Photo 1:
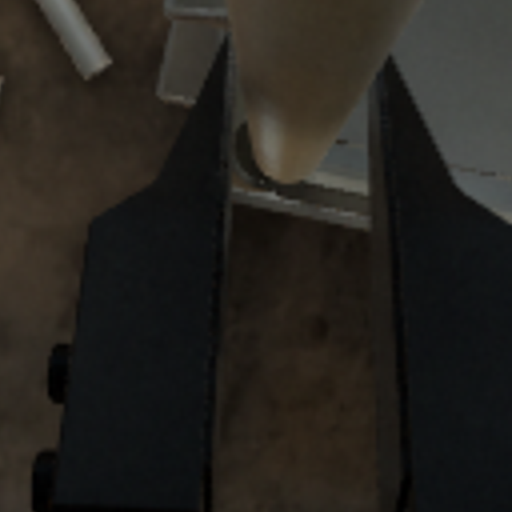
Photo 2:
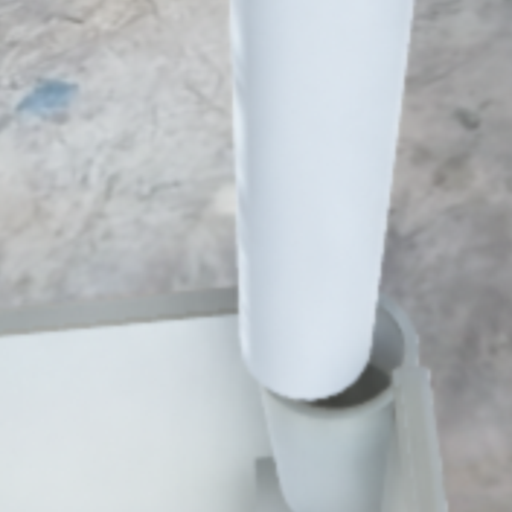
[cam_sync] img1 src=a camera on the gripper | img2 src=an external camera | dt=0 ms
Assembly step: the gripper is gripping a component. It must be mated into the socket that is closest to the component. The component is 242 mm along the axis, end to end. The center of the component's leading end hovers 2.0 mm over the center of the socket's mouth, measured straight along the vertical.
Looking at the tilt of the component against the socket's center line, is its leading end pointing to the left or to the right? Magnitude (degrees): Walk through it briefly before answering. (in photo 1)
Leading end at [288, 146]
50 mm back along its center line: [292, 123]
If it were straight, that would be at [322, 134]
The difference has a component of 29.1 px to the left
At about 6.2 px/mm, that's 29.1 / 6.2 = 4.7 mm
Its tail end leans asin(4.7 / 50) = 5° that way, so its leading end points to the right
Answer: 5° right

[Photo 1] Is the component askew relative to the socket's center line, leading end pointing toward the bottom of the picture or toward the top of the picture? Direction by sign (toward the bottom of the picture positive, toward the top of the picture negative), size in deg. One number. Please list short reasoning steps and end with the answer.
Leading end at [288, 146]
50 mm back along its center line: [292, 123]
If it were straight, that would be at [322, 134]
The difference has a component of 10.7 px toward the top of the picture
At about 6.23 px/mm, that's 10.7 / 6.23 = 1.7 mm
Its tail end leans asin(1.7 / 50) = 2° that way, so its leading end points toward the bottom of the picture
Answer: 2
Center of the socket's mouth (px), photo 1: [271, 145]
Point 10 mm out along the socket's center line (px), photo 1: [276, 143]
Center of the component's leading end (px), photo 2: [305, 344]
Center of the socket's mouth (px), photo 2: [336, 348]
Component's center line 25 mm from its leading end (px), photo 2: [312, 205]
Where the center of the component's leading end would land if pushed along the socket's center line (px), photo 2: [307, 353]
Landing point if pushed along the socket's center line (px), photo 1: [287, 147]

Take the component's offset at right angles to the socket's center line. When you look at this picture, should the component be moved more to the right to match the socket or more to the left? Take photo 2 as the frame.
right

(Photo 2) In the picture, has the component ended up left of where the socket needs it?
Yes

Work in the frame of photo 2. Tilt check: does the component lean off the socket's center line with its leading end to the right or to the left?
Left

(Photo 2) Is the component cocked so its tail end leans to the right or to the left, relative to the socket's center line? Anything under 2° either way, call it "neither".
Right
